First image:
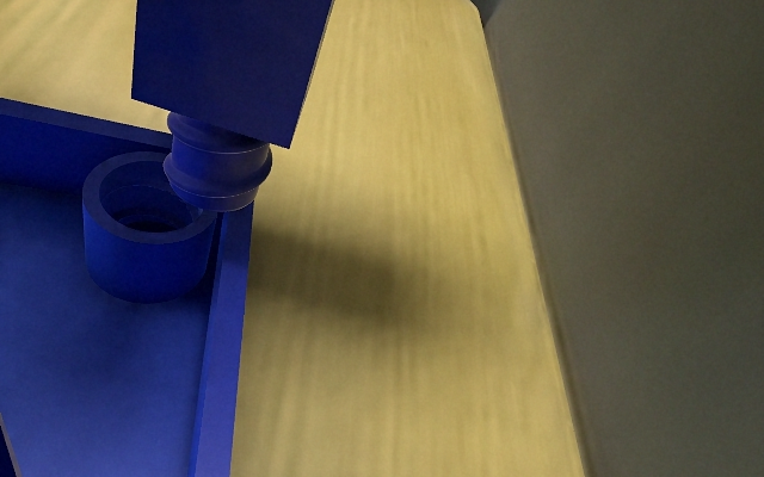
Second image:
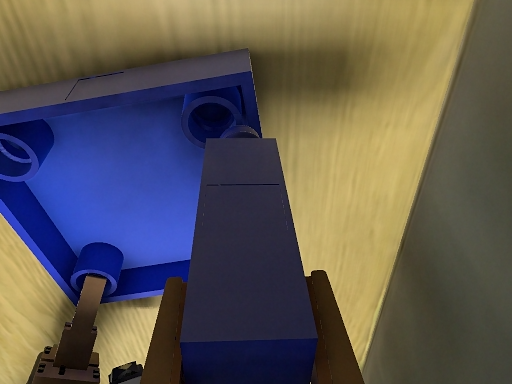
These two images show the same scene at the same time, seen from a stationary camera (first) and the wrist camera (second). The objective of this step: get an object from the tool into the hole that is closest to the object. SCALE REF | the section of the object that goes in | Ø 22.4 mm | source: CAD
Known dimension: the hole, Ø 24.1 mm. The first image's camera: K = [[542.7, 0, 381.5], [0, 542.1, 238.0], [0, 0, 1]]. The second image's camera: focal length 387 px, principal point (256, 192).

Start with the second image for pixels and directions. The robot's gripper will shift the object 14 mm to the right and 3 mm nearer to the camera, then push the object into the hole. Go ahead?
No. That move goes the wrong way. Swing the object's tail end 7° further from the camera, pivoting on its leading end. Shift the object 14 mm to the left and 3 mm nearer to the camera. Then guide it straight in.
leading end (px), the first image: (213, 184)
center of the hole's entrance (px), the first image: (154, 194)
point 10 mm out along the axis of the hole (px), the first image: (156, 166)
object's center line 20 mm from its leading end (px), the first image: (227, 110)
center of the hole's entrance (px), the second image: (211, 124)
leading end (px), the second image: (240, 142)
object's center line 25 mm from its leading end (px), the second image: (241, 168)
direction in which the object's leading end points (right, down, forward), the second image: [-0.05, -0.55, 0.83]
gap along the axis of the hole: 13 mm
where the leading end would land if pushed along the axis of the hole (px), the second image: (239, 129)
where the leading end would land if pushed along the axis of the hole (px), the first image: (206, 220)
